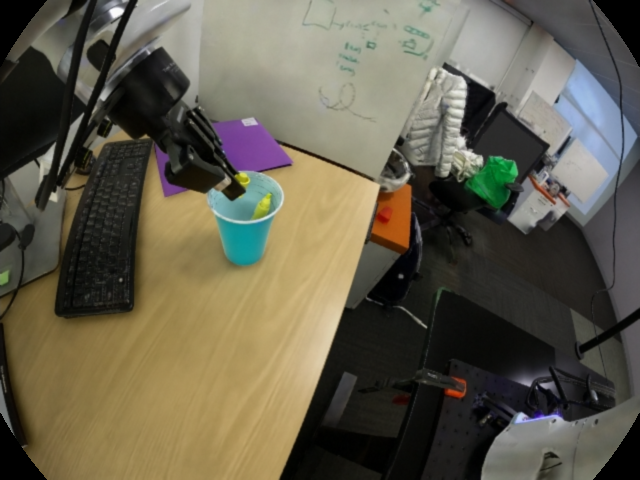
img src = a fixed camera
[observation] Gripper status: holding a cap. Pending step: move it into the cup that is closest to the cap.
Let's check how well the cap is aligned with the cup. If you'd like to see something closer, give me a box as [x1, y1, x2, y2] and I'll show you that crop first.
[170, 140, 320, 290]
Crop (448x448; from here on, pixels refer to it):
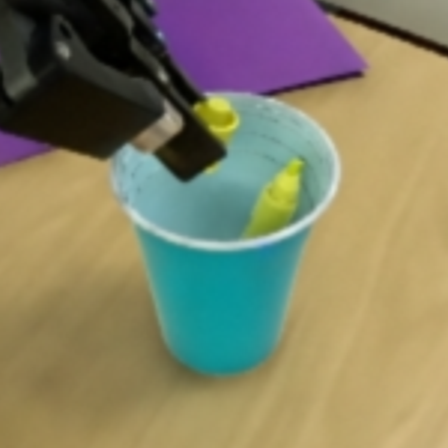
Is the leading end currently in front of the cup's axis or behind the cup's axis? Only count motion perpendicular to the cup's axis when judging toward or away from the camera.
In front
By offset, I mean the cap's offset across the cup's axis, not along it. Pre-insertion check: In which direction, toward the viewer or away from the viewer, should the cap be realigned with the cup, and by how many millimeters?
Away from the viewer, 9.1 mm
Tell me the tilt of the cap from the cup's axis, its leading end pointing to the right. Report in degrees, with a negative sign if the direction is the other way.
-13
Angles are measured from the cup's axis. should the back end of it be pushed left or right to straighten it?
left
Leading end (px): (201, 160)
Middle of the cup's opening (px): (224, 159)
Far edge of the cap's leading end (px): (202, 149)
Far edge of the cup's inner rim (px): (225, 92)
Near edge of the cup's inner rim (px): (225, 241)
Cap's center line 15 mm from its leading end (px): (210, 130)
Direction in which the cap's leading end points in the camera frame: [-0.42, 0.66, 0.62]
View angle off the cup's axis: 48 degrees
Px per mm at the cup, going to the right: 2.4
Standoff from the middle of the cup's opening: 7.4 mm
